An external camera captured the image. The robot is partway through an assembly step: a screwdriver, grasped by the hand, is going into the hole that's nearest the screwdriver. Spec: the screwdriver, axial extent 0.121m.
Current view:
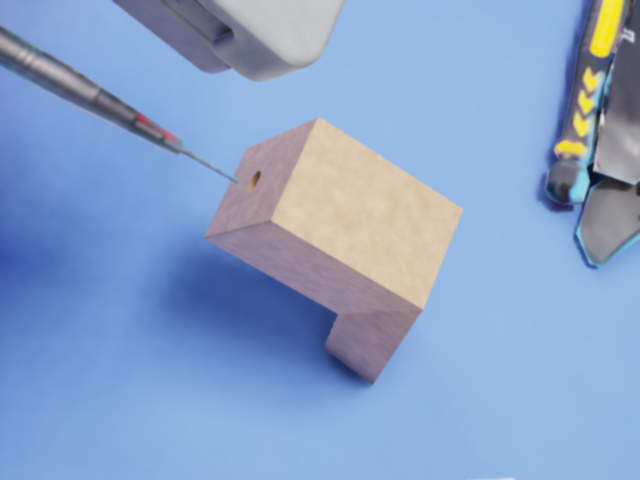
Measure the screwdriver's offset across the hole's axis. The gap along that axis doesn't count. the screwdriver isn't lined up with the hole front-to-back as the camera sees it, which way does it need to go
forward, toward the camera

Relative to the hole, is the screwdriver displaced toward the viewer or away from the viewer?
Away from the viewer

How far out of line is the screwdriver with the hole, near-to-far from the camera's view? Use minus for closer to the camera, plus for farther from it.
+6.7 mm

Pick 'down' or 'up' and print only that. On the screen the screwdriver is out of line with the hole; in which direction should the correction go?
up

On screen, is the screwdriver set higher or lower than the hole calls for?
lower

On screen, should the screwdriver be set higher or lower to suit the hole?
higher
